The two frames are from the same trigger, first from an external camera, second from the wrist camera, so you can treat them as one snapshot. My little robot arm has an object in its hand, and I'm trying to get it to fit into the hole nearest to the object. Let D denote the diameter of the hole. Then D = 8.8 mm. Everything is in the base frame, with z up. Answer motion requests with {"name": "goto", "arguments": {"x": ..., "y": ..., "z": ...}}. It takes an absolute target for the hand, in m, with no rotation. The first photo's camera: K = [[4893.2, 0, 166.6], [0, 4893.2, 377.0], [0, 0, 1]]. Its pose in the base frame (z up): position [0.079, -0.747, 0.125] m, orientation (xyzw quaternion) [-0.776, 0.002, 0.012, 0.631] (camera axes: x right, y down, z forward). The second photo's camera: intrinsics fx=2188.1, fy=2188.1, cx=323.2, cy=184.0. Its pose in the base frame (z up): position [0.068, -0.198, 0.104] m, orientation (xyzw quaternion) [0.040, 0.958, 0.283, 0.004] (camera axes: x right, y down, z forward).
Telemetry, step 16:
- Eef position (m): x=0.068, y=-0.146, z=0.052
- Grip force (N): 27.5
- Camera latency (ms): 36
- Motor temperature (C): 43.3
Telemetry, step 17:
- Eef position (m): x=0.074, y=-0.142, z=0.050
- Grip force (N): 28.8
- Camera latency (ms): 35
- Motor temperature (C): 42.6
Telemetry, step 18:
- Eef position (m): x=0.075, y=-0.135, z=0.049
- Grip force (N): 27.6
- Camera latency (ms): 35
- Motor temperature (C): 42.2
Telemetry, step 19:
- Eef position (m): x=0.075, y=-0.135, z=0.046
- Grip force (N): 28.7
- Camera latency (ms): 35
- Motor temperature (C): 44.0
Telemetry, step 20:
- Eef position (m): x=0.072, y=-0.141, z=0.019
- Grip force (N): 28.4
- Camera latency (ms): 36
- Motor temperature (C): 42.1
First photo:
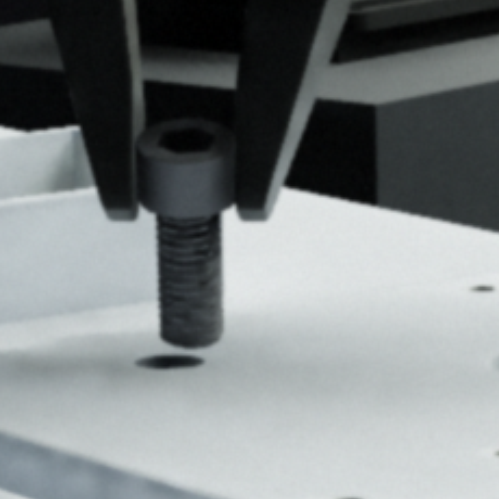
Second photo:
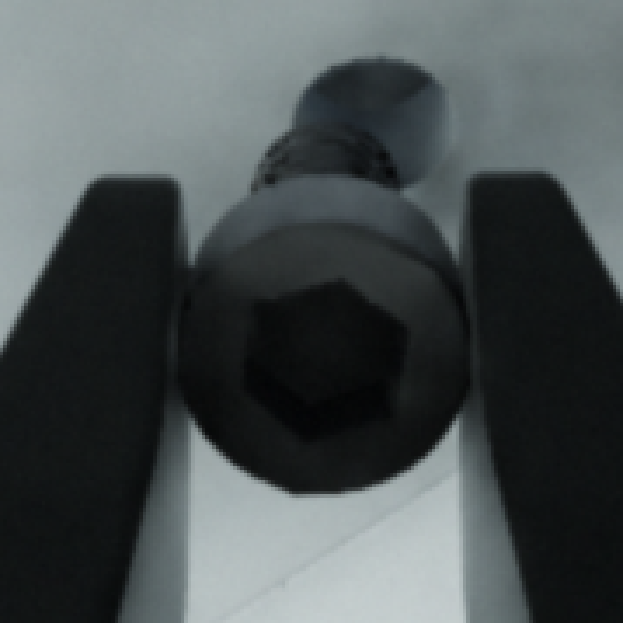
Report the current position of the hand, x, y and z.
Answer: x=0.072, y=-0.141, z=0.019

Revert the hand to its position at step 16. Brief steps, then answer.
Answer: Now at x=0.072, y=-0.141, z=0.019
Move by x=-0.004, y=-0.005, z=0.033
x: 0.072 - 0.004 = 0.068
y: -0.141 - 0.005 = -0.146
z: 0.019 + 0.033 = 0.052
Answer: {"name": "goto", "arguments": {"x": 0.068, "y": -0.146, "z": 0.052}}

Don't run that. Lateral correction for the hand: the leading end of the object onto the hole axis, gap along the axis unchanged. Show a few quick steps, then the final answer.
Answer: Now at x=0.072, y=-0.141, z=0.019
Move by x=-0.003, y=-0.002, z=0.000
x: 0.072 - 0.003 = 0.069
y: -0.141 - 0.002 = -0.143
z: 0.019 + 0.000 = 0.019
Answer: {"name": "goto", "arguments": {"x": 0.069, "y": -0.143, "z": 0.019}}

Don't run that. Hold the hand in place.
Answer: {"name": "goto", "arguments": {"x": 0.072, "y": -0.141, "z": 0.019}}
